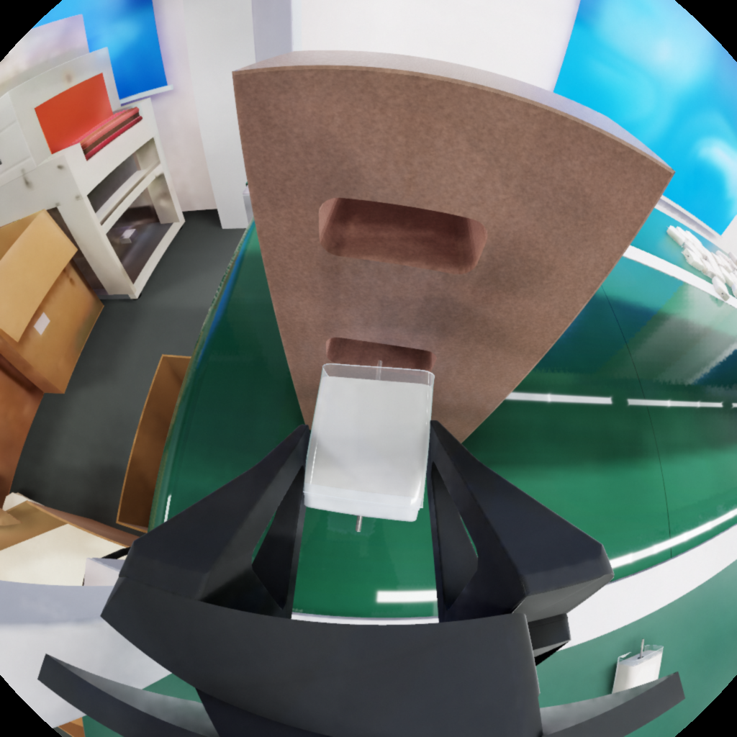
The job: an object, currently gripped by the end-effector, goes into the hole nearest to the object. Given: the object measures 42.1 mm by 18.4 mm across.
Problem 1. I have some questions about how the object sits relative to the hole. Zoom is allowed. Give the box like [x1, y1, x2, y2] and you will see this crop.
[250, 250, 550, 550]
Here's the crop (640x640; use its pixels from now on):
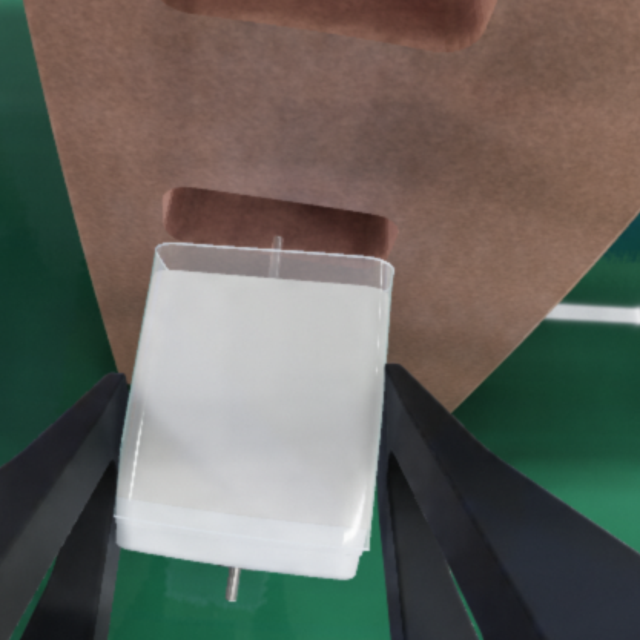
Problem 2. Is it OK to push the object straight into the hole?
No. Tilt the object's rear end 9 deg nearer to the camera, pivoting on its leading end. Roll it 10 deg clockwise, as seen from its rear end. Then guide it straight in.
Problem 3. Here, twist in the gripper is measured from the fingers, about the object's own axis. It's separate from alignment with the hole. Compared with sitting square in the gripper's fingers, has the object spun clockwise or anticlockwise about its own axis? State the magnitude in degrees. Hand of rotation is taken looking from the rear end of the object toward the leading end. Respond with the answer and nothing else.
Anticlockwise, 7 deg
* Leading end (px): (278, 237)
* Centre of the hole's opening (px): (278, 230)
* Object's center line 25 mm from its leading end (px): (261, 371)
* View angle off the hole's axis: 57 deg
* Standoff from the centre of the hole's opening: 0.2 cm
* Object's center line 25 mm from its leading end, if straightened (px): (262, 364)
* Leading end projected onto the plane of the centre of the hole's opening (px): (279, 230)
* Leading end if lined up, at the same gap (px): (277, 237)
